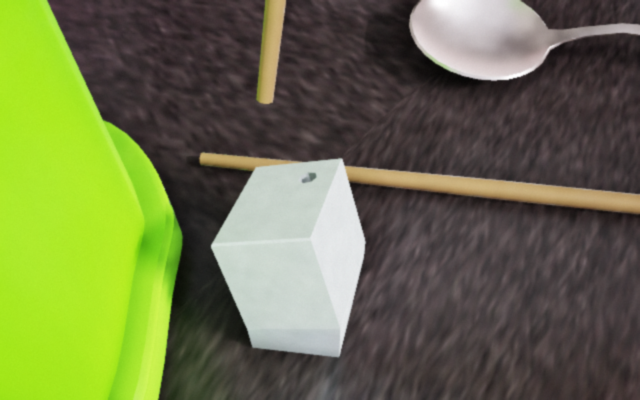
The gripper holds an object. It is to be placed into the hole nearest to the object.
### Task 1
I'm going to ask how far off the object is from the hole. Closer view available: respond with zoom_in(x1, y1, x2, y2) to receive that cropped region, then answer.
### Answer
zoom_in(150, 10, 410, 270)
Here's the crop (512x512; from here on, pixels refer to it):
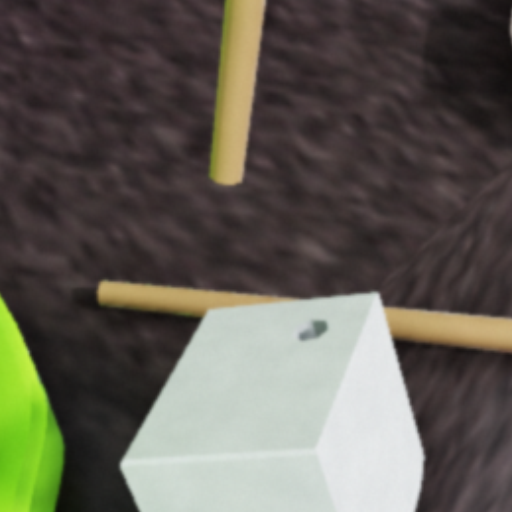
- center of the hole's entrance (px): (310, 330)
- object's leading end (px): (226, 177)
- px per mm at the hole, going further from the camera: 3.4
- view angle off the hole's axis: 60.4°
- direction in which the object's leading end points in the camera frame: [-0.15, 0.82, 0.56]
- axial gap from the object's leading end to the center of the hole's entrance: 24.3 mm
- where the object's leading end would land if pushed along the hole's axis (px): (274, 324)
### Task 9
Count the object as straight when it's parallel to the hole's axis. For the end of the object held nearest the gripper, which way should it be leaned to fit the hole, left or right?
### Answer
left
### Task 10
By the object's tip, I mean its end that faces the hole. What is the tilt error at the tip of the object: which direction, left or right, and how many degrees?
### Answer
Left, 22.4°
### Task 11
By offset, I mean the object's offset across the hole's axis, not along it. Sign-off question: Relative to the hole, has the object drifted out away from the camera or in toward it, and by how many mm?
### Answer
Out away from the camera, 5.0 mm
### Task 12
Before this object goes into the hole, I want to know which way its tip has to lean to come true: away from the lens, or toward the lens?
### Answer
Toward the lens
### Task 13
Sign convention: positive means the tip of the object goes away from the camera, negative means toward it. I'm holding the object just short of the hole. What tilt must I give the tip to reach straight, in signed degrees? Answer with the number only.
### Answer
-6.1
